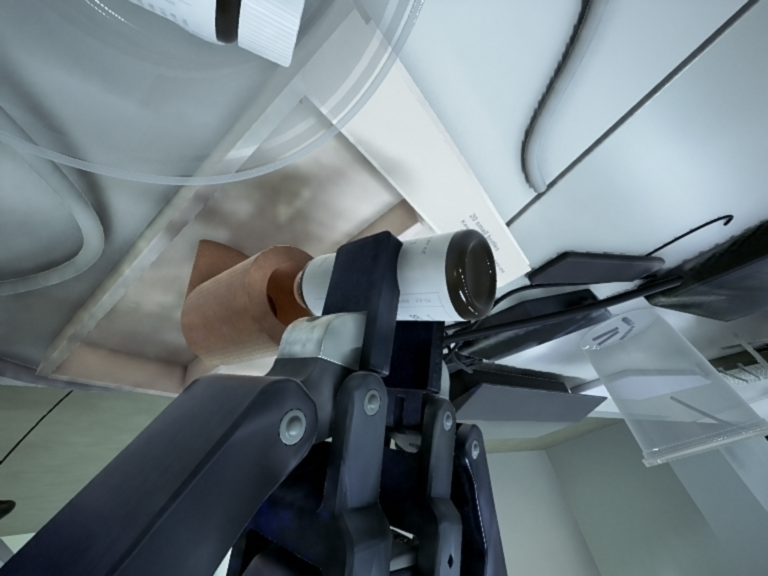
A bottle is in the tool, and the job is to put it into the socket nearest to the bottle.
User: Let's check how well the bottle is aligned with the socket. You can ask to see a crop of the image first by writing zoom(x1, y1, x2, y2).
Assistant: zoom(140, 110, 540, 510)
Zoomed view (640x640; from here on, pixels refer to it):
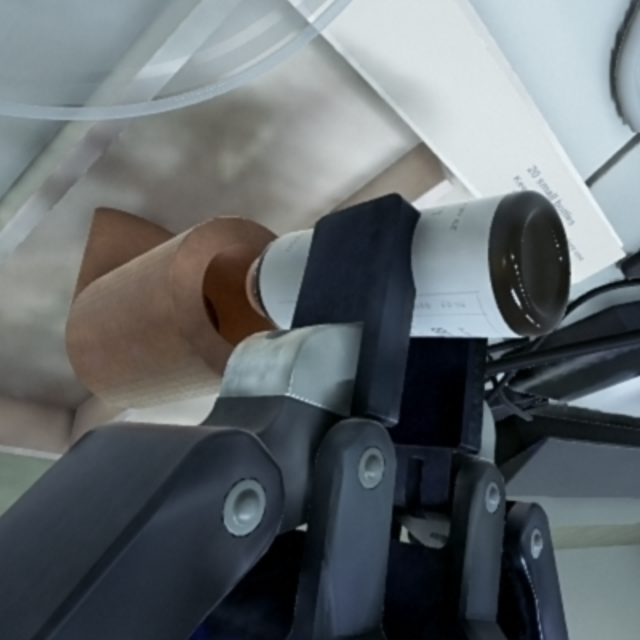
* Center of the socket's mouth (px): (251, 297)
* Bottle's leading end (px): (273, 286)
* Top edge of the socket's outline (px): (231, 246)
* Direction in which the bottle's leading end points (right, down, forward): [-0.77, 0.05, 0.64]
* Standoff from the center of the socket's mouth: 13.1 mm
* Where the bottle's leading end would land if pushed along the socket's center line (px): (240, 298)
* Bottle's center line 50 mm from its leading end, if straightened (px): (445, 222)
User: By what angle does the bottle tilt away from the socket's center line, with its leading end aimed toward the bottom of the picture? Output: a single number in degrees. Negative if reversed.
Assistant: -9
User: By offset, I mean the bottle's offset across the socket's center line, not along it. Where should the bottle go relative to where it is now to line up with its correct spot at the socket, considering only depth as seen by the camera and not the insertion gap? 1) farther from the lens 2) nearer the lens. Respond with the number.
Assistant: 1
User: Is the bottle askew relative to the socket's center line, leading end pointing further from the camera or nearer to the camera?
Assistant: Further
